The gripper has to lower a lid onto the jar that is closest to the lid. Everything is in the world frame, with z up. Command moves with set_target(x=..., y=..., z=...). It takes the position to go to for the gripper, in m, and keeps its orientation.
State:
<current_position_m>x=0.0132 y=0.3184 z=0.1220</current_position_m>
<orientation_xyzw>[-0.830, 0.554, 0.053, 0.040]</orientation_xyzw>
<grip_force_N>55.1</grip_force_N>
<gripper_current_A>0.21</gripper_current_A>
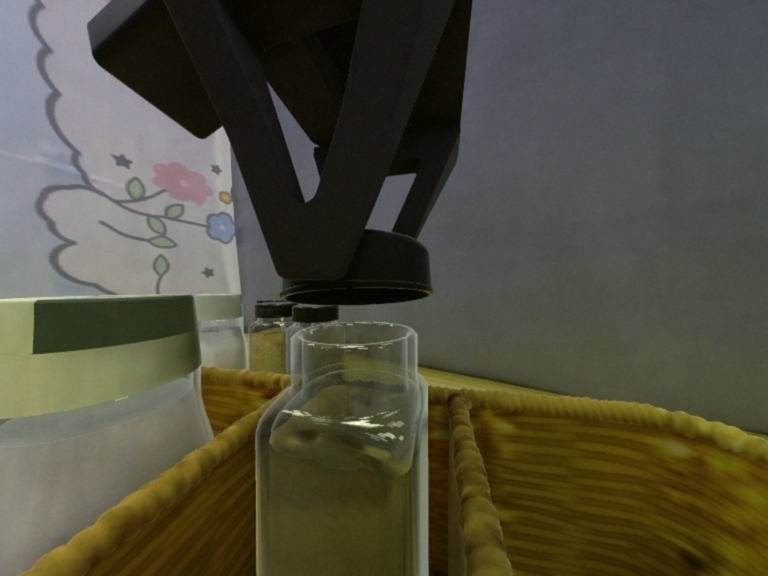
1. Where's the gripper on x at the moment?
0.0132
